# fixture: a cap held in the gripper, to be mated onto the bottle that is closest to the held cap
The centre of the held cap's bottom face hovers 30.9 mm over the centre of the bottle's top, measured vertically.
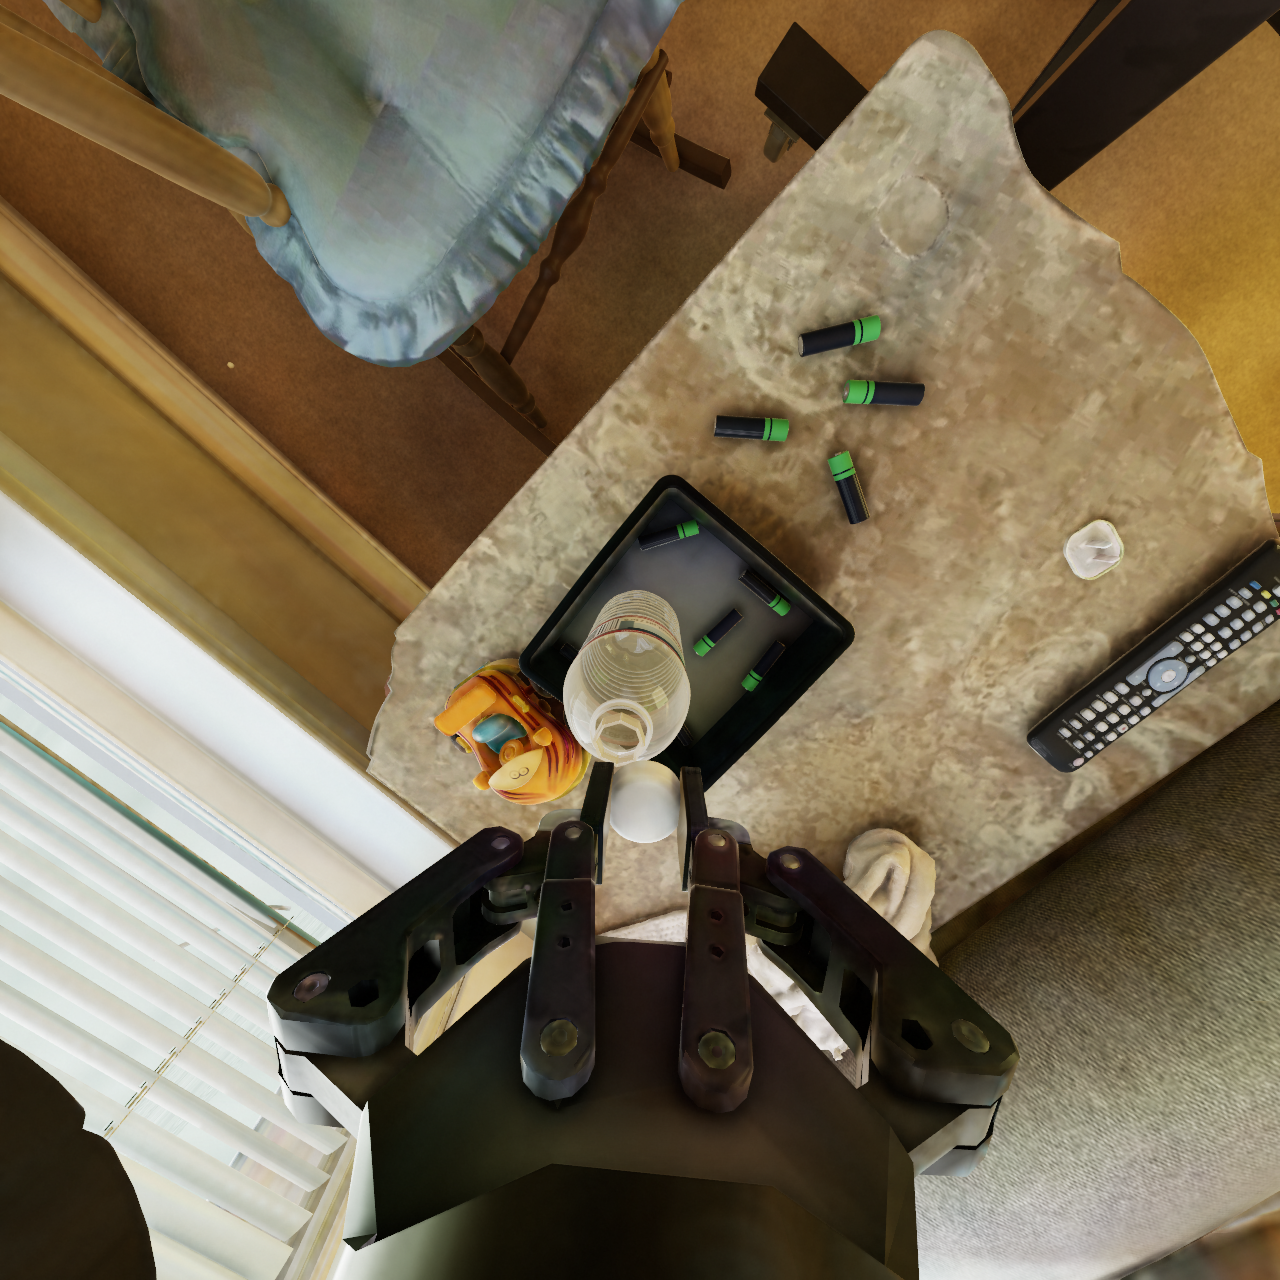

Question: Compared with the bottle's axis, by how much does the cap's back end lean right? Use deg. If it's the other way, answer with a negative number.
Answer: 0

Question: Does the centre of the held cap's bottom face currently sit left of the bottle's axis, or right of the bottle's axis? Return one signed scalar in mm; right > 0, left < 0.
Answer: 12

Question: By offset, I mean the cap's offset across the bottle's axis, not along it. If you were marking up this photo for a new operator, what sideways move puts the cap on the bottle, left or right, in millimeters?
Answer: Left, 12 mm

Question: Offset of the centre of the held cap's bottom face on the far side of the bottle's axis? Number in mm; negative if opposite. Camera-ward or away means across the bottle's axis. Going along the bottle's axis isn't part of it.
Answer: 2

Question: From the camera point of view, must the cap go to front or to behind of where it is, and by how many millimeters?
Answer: To front, 2 mm
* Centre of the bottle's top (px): (618, 743)
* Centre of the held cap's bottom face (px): (644, 794)
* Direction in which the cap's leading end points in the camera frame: [0.03, -0.25, 0.97]
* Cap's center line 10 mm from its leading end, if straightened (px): (643, 810)
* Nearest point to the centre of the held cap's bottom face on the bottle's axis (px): (611, 784)
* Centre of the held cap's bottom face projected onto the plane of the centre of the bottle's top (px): (646, 752)
